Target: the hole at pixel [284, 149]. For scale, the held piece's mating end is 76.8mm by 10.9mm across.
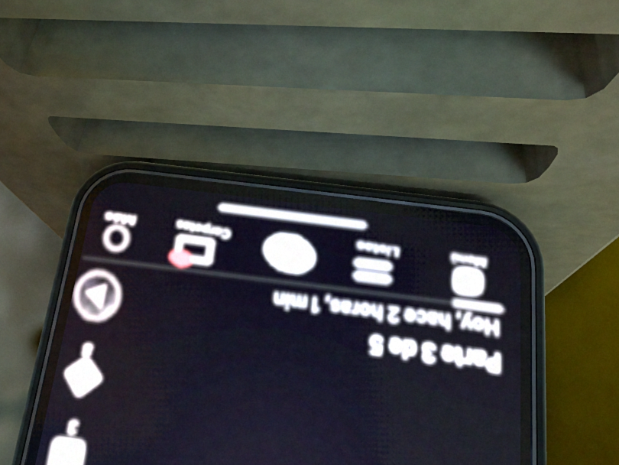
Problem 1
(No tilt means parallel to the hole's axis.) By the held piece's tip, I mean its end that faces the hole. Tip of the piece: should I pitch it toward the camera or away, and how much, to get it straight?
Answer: Away, 11°

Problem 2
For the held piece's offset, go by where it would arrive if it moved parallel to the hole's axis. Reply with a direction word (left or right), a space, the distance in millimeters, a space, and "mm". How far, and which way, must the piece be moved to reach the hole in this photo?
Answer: left 3.8 mm

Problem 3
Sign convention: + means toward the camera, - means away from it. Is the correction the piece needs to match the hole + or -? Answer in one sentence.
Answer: The correction is +.

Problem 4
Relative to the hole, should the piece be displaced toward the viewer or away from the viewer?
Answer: Toward the viewer
